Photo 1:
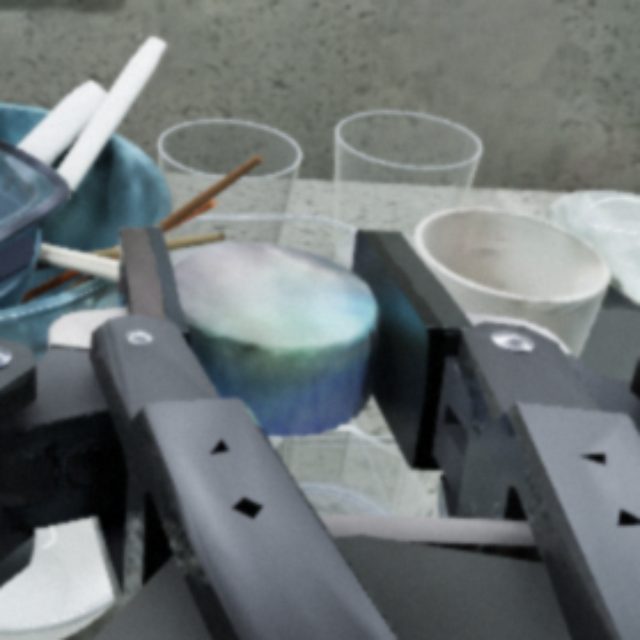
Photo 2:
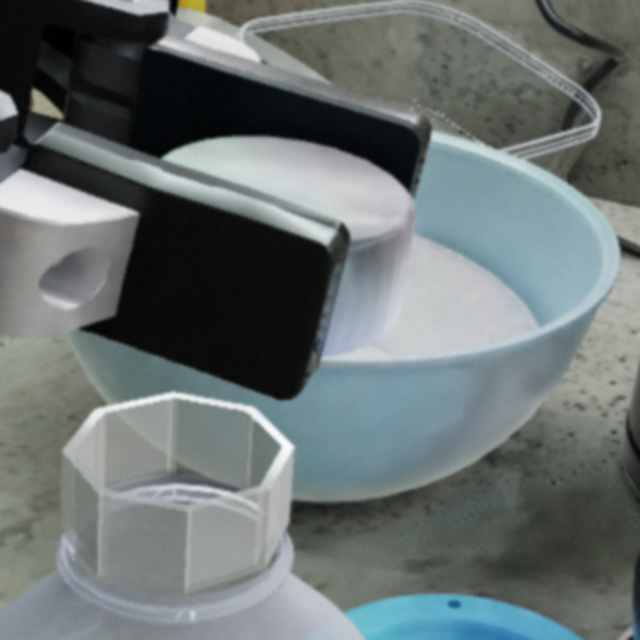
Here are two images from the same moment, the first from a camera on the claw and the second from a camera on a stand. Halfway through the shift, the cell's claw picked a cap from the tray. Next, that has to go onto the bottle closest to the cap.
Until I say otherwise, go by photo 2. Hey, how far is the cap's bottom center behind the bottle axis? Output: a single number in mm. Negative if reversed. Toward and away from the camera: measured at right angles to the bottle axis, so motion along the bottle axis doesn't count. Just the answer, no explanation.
10.6

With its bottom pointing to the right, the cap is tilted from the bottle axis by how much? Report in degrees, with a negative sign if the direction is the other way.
-3

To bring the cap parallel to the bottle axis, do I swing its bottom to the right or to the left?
right

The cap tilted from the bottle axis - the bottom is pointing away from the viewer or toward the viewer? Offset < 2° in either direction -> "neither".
neither
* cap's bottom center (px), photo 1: (262, 371)
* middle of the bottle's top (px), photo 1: (340, 480)
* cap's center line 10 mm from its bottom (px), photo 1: (268, 318)
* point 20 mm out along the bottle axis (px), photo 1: (357, 383)
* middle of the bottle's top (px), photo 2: (180, 448)
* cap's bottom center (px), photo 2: (269, 294)
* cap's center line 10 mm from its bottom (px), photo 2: (278, 224)
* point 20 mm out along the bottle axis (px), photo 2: (185, 307)
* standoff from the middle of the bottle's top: 17.1 mm
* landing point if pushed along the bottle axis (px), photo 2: (262, 409)
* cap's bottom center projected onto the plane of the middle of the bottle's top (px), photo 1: (252, 451)
